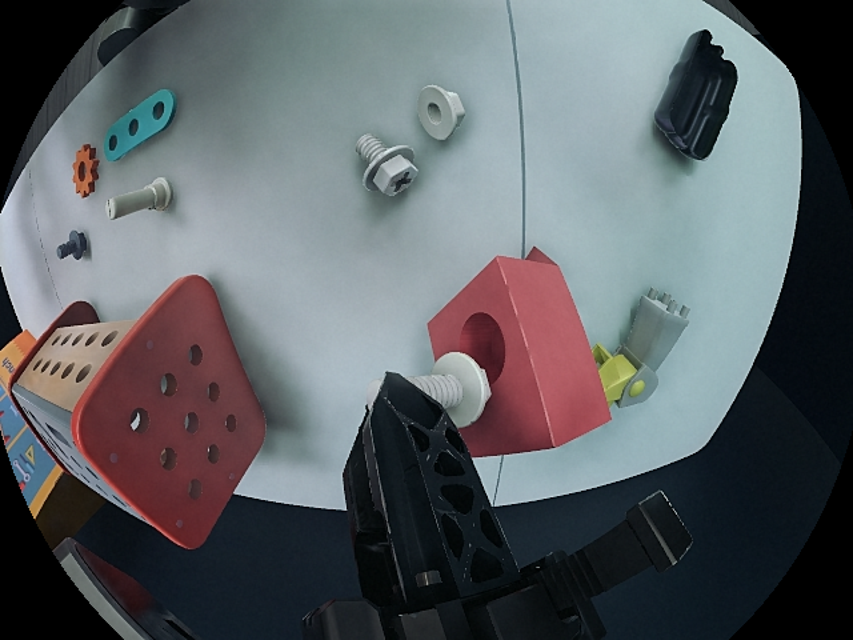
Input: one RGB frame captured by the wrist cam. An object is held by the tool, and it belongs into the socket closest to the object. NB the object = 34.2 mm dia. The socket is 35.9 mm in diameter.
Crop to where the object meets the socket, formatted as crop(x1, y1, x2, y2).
crop(310, 250, 540, 480)
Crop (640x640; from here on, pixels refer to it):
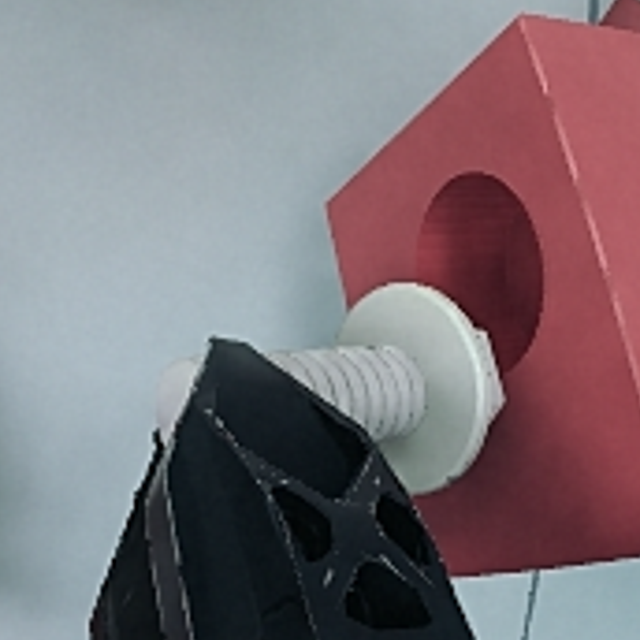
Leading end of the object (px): (452,383)
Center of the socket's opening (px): (473,276)
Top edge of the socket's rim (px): (460,174)
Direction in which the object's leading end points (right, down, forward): [0.75, 0.07, 0.65]
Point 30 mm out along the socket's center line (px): (317,287)
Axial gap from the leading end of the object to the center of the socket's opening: 4.6 mm
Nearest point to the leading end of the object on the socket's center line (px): (451,278)
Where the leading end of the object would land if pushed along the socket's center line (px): (473,379)
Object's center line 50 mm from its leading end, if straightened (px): (167,420)
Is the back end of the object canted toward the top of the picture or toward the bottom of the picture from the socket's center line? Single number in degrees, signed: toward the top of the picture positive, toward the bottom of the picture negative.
2
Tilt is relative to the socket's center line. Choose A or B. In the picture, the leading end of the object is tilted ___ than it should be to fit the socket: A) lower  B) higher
A
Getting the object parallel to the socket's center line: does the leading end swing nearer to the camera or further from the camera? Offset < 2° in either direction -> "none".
Nearer
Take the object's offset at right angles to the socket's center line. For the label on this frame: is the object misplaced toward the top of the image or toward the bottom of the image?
Bottom
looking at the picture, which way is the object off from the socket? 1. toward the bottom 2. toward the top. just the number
1
